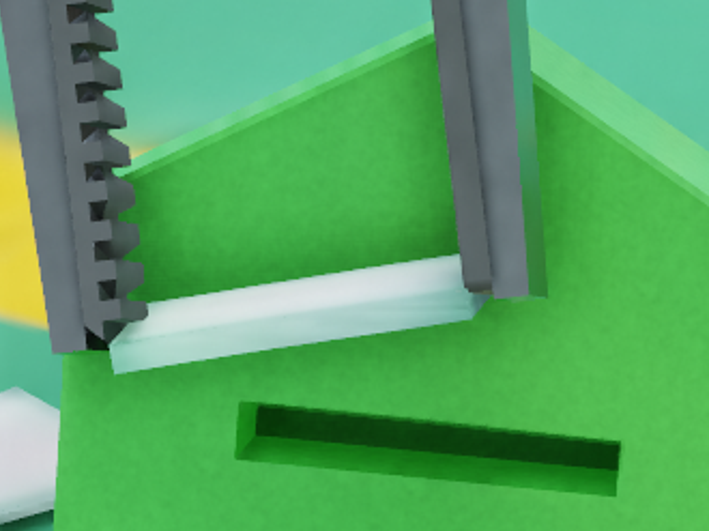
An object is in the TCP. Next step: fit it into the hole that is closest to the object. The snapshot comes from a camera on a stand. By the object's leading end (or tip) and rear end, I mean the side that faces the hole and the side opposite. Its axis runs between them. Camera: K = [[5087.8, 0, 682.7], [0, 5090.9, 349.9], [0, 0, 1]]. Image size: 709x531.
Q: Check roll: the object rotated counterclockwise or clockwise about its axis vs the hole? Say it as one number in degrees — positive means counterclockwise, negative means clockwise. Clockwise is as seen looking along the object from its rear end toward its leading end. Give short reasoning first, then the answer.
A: Across its leading end, its midline runs from (323, 273) to (329, 302)
Matched to the hole, that would run from (327, 273) to (325, 302)
So it's rolled about 14° counterclockwise
=> 14
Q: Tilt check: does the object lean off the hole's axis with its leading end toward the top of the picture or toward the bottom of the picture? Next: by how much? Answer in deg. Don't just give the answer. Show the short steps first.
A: Leading end at (326, 288)
20 mm back along its center line: (296, 329)
If it were straight, that would be at (293, 325)
The difference has a component of 4.5 px toward the bottom of the picture
At about 9.83 px/mm, that's 4.5 / 9.83 = 0.5 mm
Its rear end leans asin(0.5 / 20) = 1° that way, so its leading end points toward the top of the picture
=> Up, 1°
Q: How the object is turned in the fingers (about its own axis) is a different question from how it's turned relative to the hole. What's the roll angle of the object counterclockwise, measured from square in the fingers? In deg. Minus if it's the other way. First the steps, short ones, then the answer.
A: Across its leading end, its midline runs from (323, 273) to (329, 302)
Square in the fingers, that would run from (324, 273) to (328, 302)
So it's rolled about 2° counterclockwise
=> 2
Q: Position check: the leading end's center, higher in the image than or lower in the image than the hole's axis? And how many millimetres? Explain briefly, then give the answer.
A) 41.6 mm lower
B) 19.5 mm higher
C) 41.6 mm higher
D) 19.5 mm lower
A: Leading end at (326, 288), hole at (427, 449)
Gap along the axis ≈ 11.9 mm
Pushed straight in, it lands at (344, 267)
Its miss has a component of 179.9 px toward the top of the picture
Scale that way ≈ 9.22 px/mm
Offset = 179.9 / 9.22 = 19.5 mm
=> B
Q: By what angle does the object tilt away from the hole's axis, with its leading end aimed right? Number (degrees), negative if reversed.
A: -1
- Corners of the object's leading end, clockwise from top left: (147, 301), (501, 246), (507, 275), (152, 329)
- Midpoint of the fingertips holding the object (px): (301, 316)
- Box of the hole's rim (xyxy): [234, 400, 621, 499]
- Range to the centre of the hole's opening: 54.3 cm
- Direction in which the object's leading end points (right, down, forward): [0.08, -0.22, 0.97]
